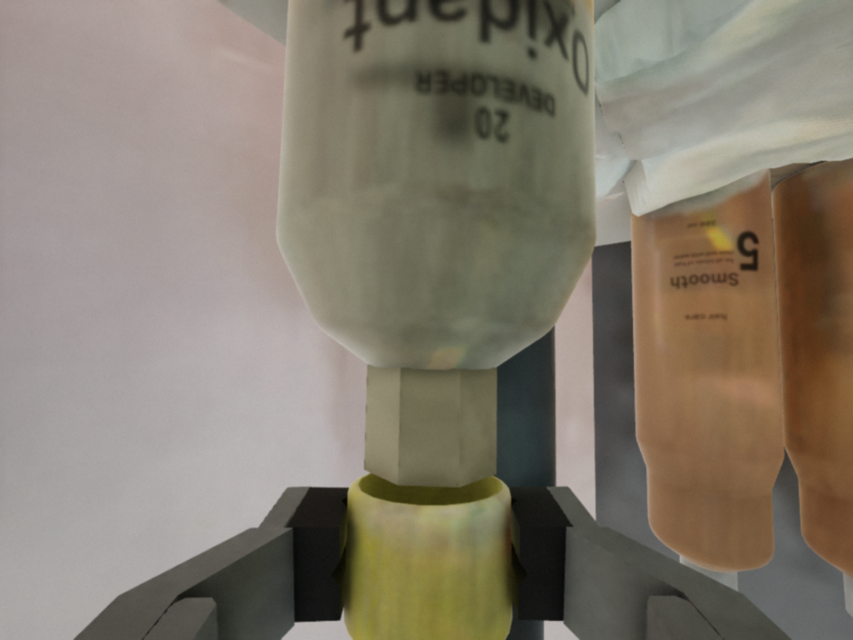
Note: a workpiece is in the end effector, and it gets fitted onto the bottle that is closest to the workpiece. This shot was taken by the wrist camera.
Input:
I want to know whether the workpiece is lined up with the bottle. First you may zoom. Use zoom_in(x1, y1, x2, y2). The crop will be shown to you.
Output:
zoom_in(340, 380, 600, 640)
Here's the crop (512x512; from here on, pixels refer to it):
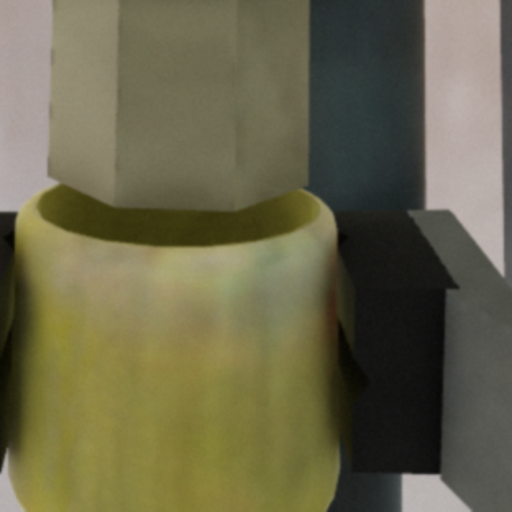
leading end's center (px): [176, 200]
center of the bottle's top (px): [179, 164]
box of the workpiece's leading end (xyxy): [16, 166, 335, 254]
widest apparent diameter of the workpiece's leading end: 319 px
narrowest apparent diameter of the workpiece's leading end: 88 px
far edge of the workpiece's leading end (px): [176, 165]
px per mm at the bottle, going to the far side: 2.9
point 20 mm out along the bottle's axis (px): [176, 357]
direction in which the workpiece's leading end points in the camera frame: [0.01, -0.99, 0.16]
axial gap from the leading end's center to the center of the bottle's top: 3.8 mm
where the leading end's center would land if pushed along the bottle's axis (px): [176, 165]
